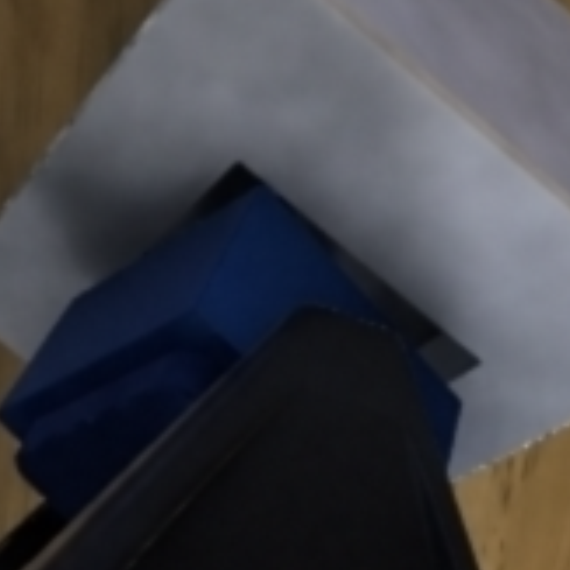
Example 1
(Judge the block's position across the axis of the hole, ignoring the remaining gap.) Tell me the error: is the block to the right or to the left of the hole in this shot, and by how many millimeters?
To the left, 0.6 millimeters
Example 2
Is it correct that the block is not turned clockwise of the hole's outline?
No
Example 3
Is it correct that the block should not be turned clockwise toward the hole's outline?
Yes
